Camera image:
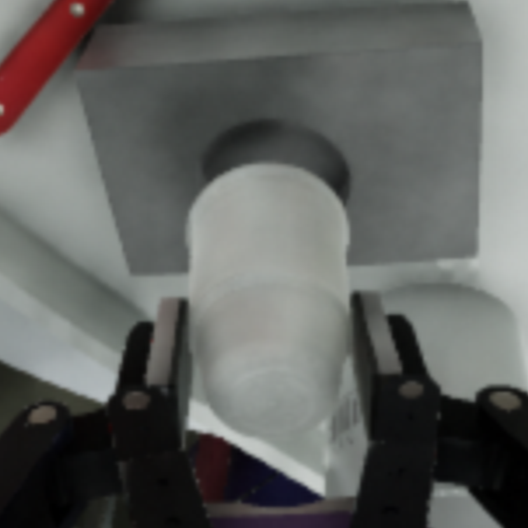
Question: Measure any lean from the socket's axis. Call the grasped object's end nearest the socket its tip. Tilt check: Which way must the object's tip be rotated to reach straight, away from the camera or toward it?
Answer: The tip must be rotated 9° toward the camera.
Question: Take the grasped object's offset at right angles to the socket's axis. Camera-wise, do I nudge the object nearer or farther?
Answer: farther
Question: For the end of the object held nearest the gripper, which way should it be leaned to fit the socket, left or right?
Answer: left
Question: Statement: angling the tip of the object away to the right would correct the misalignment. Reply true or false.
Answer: true
